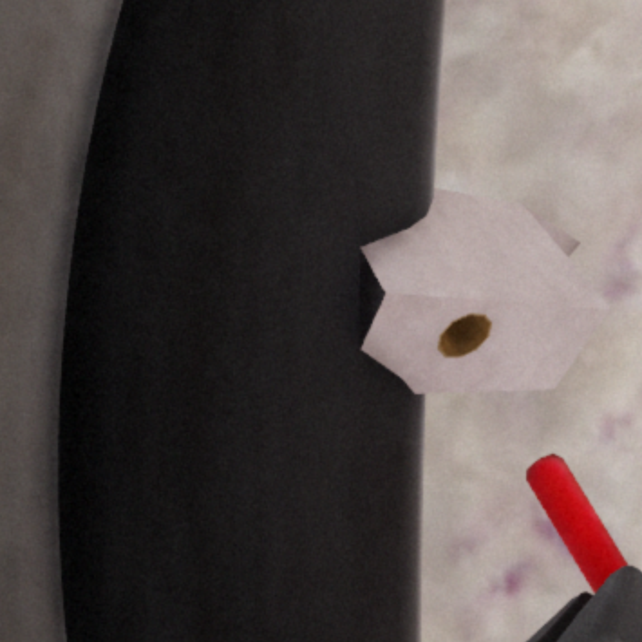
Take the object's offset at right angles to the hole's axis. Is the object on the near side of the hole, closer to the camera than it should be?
No
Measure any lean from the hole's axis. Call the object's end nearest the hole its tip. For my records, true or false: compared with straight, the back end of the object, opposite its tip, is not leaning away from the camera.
False
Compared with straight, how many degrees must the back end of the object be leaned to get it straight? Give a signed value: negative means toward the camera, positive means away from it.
-19°
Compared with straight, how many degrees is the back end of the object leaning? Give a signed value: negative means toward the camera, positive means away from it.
+19°
